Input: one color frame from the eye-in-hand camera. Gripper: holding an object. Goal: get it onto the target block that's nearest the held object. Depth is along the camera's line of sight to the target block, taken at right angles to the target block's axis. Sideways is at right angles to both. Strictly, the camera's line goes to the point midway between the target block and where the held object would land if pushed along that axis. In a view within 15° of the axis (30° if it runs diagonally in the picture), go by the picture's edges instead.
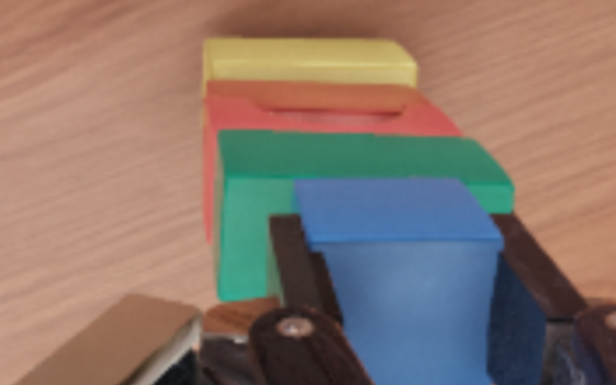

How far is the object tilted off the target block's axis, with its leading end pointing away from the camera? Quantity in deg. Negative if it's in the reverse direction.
2.1
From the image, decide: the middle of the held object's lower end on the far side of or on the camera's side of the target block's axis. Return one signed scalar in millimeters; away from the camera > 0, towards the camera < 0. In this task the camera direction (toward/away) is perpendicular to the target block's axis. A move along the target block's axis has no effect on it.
-8.0
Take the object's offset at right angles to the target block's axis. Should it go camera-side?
No.
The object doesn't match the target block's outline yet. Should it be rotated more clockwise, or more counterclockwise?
It should be rotated more clockwise.
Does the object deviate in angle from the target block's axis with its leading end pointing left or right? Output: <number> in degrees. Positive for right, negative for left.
1.0
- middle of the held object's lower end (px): (372, 251)
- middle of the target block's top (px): (365, 243)
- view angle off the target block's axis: 27.5°
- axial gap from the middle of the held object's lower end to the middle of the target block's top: 19.0 mm
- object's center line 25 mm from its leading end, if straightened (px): (404, 318)
